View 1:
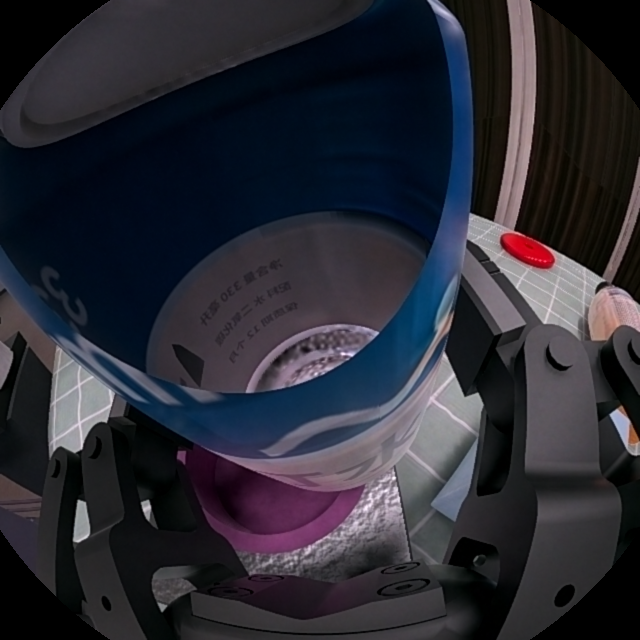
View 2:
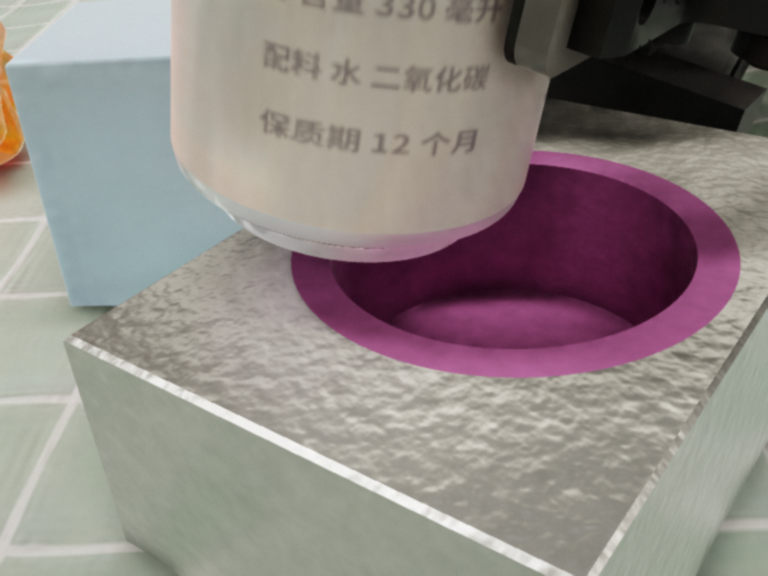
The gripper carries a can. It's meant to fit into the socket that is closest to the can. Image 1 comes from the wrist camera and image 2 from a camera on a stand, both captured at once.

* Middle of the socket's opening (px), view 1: (263, 449)
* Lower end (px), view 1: (333, 408)
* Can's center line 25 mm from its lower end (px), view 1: (319, 377)
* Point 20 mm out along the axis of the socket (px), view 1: (248, 428)
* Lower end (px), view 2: (345, 193)
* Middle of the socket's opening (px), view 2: (508, 241)
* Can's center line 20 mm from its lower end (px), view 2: (357, 94)
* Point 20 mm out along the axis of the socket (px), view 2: (509, 142)
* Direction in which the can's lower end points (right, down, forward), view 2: [-0.13, 0.82, 0.55]
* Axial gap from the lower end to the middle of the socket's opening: 8.4 mm
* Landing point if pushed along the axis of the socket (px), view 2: (349, 232)
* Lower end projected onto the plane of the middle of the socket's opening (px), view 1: (333, 418)

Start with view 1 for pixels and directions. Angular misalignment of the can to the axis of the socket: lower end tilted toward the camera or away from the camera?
Away

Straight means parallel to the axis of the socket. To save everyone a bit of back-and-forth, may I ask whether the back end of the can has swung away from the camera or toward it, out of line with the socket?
Toward

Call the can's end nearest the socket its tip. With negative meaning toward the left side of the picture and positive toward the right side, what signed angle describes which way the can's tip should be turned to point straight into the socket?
-11°

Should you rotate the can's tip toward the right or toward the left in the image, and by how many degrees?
Toward the left, 11°

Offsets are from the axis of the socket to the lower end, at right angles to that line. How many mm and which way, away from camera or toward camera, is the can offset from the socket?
4.9 mm away from the camera.

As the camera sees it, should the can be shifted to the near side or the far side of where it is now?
the near side

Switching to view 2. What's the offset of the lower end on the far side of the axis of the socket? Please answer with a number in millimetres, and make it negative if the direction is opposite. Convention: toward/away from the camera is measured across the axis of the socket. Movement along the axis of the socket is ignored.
6.4

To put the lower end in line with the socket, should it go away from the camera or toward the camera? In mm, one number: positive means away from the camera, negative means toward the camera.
-6.4

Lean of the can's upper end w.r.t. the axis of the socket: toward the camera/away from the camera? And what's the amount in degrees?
1 degree toward
